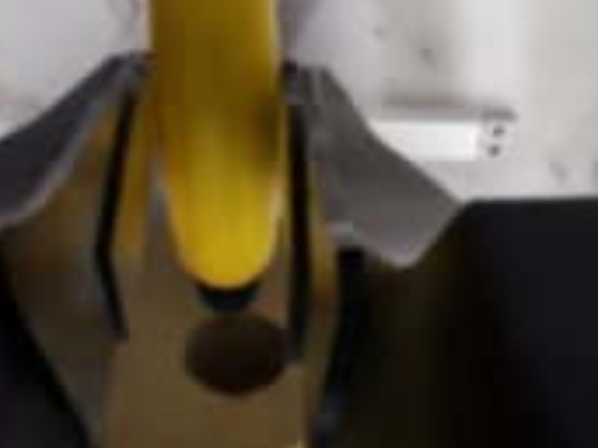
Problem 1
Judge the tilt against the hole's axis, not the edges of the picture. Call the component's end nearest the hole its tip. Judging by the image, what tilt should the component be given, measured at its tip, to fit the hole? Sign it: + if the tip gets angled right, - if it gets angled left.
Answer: 2°
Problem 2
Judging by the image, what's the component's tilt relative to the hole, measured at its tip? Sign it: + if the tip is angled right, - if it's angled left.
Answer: -2°
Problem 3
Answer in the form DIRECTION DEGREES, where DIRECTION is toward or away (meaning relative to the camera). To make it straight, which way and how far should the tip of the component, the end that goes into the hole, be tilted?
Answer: toward 5
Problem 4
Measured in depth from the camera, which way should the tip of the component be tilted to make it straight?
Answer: Toward the camera
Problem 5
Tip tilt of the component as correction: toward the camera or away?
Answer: As correction, the tip should be tilted 5° toward the camera.
